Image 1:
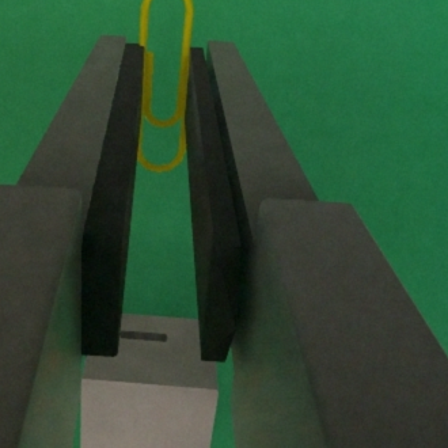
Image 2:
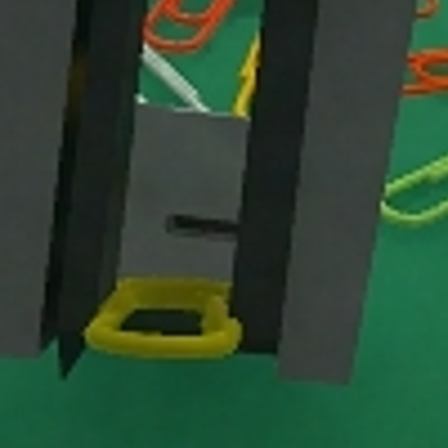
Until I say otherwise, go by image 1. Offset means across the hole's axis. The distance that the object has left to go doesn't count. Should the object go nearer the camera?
Yes

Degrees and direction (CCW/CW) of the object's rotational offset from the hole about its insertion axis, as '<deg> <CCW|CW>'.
3.4 CCW

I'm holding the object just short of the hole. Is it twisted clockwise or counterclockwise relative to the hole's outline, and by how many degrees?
Counterclockwise, 3.4 degrees.
